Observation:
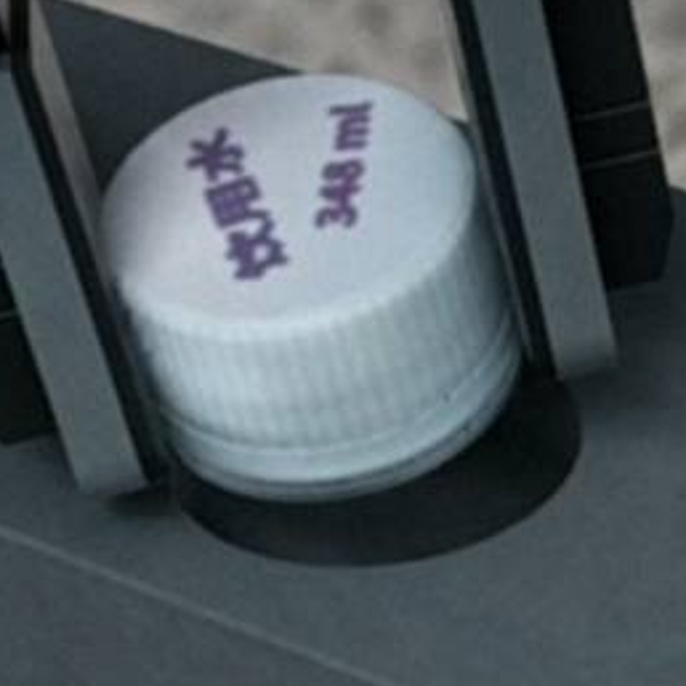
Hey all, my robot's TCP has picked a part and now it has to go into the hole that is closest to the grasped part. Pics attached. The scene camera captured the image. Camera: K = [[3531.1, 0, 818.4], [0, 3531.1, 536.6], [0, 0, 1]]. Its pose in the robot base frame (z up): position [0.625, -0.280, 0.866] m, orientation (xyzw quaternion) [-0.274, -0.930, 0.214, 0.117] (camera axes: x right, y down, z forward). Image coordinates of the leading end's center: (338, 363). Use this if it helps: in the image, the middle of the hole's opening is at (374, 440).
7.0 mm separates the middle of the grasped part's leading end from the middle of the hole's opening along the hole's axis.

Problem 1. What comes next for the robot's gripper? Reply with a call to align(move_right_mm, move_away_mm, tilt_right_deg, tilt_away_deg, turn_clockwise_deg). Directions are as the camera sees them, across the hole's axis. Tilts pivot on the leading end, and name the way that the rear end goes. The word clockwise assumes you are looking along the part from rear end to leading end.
align(2.2, -1.6, 6, 10, 0)

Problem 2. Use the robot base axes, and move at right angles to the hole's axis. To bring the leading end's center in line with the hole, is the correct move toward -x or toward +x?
-x

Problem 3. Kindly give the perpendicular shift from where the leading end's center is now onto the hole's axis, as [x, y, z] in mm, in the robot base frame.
[-1.3, 2.2, 0.8]

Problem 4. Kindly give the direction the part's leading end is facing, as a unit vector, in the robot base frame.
[-0.02, 0.32, -0.95]

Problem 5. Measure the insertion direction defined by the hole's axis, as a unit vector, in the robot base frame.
[0.15, 0.42, -0.90]

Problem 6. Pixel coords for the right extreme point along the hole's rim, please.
(581, 417)

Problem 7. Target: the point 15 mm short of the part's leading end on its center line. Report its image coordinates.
(300, 229)

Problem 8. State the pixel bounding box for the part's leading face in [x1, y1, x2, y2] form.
[149, 232, 526, 503]

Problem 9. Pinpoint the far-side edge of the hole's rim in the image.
(360, 327)

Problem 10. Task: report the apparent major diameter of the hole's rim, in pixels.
419 px

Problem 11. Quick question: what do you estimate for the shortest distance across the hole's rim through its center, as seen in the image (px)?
237 px

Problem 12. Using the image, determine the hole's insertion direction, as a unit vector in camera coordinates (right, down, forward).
[0.02, 0.80, 0.60]

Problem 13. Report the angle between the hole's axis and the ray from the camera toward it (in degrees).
55°

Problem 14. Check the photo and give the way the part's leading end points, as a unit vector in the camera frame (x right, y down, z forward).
[0.10, 0.67, 0.74]

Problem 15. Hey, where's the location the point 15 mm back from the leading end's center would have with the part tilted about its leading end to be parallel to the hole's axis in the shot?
(319, 206)

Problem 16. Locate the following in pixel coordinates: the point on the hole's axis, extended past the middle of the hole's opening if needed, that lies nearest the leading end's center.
(366, 371)

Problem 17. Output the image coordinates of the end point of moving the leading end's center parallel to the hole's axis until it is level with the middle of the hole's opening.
(347, 432)

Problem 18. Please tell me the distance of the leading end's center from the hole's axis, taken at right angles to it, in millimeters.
2.7 mm
